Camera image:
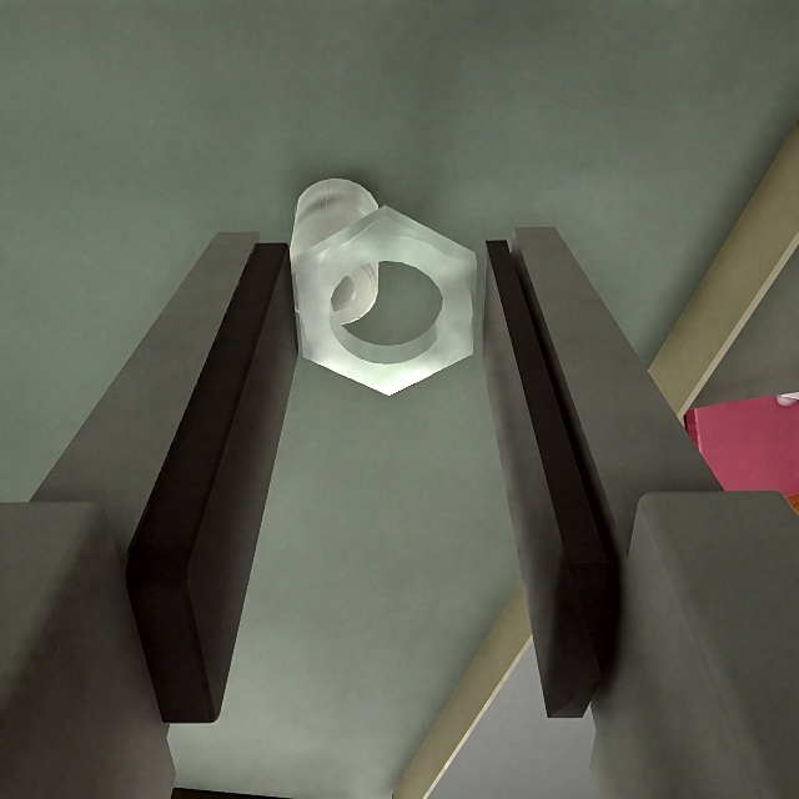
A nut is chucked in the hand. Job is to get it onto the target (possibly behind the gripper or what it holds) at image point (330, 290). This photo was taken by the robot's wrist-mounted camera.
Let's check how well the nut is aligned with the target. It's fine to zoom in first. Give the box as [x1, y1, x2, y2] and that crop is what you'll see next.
[270, 60, 650, 440]
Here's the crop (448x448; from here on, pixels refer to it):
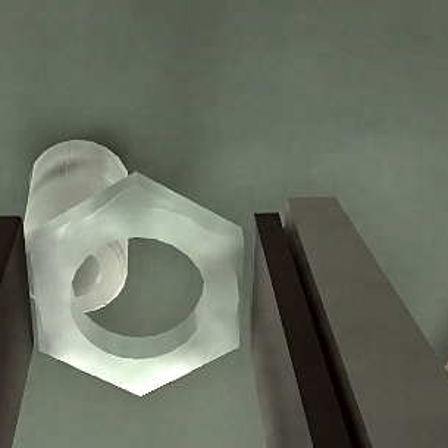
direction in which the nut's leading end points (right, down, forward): [-0.01, -0.57, 0.82]
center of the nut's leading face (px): (138, 280)

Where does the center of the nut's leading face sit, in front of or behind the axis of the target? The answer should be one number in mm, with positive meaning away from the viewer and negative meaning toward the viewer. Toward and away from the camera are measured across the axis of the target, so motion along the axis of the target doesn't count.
-7.1
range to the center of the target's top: 9.5 cm
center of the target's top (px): (71, 272)
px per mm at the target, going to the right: 10.1

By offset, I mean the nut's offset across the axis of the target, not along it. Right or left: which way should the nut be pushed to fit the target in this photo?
It should be pushed to the left.

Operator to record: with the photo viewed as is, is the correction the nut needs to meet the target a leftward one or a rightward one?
Leftward
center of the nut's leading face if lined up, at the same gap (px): (64, 342)

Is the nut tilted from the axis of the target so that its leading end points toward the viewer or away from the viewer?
away
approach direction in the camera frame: [-0.01, -0.66, 0.75]
